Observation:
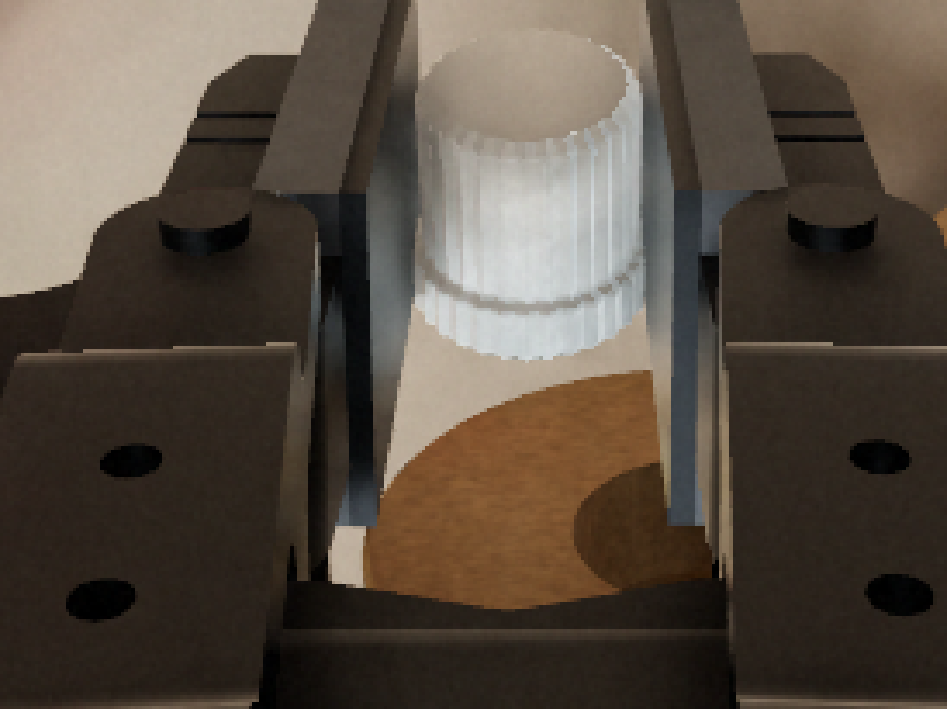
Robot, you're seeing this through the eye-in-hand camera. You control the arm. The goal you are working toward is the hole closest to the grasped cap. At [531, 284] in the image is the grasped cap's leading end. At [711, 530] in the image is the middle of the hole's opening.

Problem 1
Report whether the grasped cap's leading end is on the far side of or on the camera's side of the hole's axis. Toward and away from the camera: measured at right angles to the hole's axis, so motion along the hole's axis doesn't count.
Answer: Camera's side

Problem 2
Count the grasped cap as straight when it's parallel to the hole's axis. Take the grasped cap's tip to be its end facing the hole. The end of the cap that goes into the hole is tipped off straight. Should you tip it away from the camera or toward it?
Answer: toward

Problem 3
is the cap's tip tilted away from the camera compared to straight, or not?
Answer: yes

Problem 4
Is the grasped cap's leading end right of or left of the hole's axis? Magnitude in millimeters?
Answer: 13.7 mm left

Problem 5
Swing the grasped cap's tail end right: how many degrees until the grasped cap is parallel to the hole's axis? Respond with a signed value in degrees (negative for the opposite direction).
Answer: -1
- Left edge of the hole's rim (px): [570, 529]
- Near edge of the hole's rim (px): [717, 612]
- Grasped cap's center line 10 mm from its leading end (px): [531, 174]
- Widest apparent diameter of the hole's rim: 278 px
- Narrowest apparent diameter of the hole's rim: 154 px
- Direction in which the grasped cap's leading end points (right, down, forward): [-0.01, 0.88, 0.48]
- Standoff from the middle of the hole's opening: 22.6 mm
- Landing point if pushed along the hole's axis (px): [535, 553]
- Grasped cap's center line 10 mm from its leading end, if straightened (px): [530, 158]
